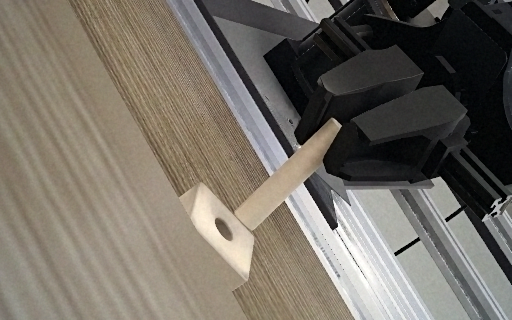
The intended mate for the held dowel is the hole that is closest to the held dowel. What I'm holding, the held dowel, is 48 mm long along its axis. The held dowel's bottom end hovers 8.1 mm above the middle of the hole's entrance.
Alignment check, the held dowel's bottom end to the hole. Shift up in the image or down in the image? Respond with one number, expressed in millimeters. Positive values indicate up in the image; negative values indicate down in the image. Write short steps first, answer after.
Leading end at [242, 221], hole at [224, 228]
Gap along the axis ≈ 8.1 mm
Pushed straight in, it lands at [225, 233]
Its miss has a component of 4.7 px down in the image
Scale that way ≈ 2.84 px/mm
Offset = 4.7 / 2.84 = 1.7 mm
Answer: 1.7

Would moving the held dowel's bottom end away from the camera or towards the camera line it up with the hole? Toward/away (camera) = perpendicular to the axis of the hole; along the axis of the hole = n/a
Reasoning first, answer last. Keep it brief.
Leading end at [242, 221], hole at [224, 228]
Gap along the axis ≈ 8.1 mm
Pushed straight in, it lands at [225, 233]
Its miss has a component of 1.9 px towards the camera
Scale that way ≈ 1.17 px/mm
Offset = 1.9 / 1.17 = 1.6 mm
Answer: away

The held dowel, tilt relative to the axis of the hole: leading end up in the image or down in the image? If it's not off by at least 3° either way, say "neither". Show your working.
Leading end at [242, 221]
30 mm back along its center line: [304, 162]
If it were straight, that would be at [308, 173]
The difference has a component of 12.0 px up in the image
At about 2.93 px/mm, that's 12.0 / 2.93 = 4.1 mm
Its rear end leans asin(4.1 / 30) = 8° that way, so its leading end points down in the image
Answer: down

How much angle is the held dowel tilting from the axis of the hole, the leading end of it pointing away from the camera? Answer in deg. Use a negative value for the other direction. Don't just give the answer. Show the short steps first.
If it were straight, the held dowel would be seen about 67° from end-on
It's seen about 79° from end-on
Its rear end leans 79 - 67 = 12° away from the camera, so its leading end points towards the camera
Answer: -12

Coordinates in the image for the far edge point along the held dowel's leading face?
[245, 220]

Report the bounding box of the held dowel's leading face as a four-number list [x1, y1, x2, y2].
[233, 211, 252, 231]

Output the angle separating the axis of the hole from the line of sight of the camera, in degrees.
66

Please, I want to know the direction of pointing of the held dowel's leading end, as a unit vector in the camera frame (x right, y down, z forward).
[-0.71, 0.69, 0.14]

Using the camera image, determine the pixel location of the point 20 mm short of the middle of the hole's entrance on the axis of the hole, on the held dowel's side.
[267, 198]
